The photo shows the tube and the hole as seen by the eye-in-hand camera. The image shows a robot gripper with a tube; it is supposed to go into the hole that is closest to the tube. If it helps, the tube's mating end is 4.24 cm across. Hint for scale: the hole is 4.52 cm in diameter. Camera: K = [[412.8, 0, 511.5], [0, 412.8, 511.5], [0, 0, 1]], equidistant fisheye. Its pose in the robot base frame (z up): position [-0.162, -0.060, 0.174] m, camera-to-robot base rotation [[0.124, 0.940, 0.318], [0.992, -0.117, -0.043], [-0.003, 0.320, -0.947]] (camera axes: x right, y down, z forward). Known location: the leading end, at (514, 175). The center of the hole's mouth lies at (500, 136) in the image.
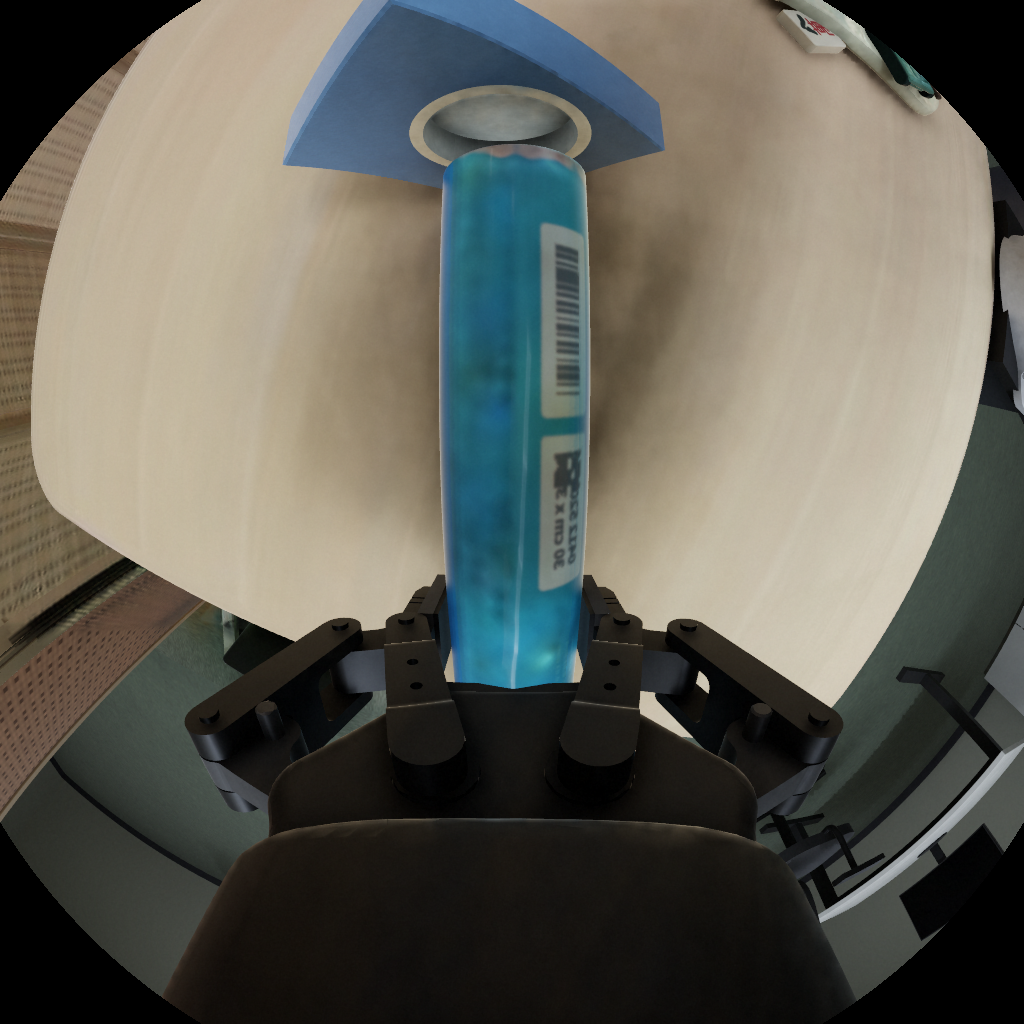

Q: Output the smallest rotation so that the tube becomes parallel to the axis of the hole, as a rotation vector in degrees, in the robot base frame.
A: [0, 0, 0]
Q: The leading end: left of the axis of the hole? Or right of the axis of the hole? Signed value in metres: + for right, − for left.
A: 0.0043
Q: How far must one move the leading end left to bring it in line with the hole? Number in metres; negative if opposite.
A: 0.0043
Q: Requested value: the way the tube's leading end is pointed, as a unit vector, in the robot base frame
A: [-0.99, 0.12, 0.01]
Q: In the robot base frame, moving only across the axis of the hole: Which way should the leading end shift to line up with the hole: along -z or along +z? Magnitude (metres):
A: +z, 0.0057 m
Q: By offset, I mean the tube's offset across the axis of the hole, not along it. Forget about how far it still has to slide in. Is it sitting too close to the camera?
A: No
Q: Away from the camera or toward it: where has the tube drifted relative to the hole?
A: Away from it
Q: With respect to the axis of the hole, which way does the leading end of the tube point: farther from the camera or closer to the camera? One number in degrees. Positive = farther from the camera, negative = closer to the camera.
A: 0
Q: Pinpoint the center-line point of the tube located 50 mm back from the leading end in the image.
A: (514, 327)
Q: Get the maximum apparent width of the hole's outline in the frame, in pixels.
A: 154 px
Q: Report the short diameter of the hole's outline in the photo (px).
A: 75 px
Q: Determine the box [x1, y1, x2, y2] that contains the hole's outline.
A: [423, 93, 577, 168]
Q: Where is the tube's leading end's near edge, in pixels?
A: (516, 141)
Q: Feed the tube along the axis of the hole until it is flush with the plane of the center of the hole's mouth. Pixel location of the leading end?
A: (514, 145)
